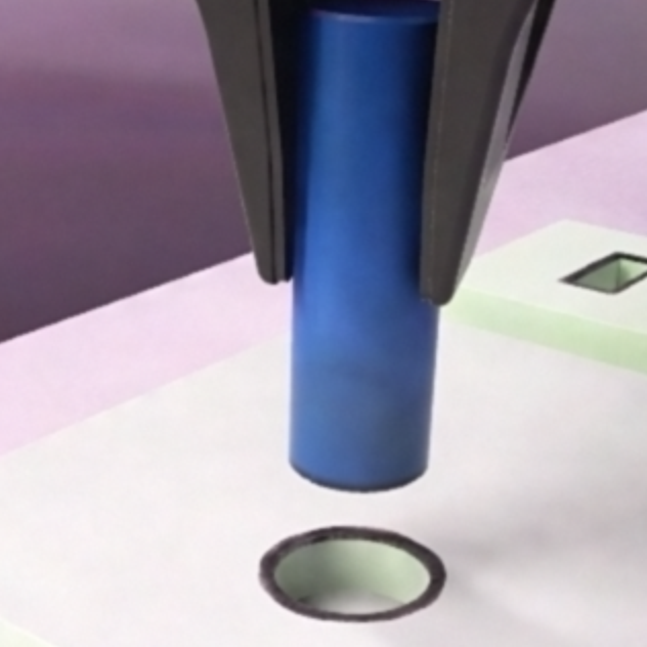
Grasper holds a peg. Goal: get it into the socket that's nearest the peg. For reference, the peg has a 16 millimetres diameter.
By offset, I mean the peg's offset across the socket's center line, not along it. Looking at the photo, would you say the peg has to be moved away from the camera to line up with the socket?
No
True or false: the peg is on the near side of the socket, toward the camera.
False
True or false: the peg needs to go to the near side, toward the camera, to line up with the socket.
True
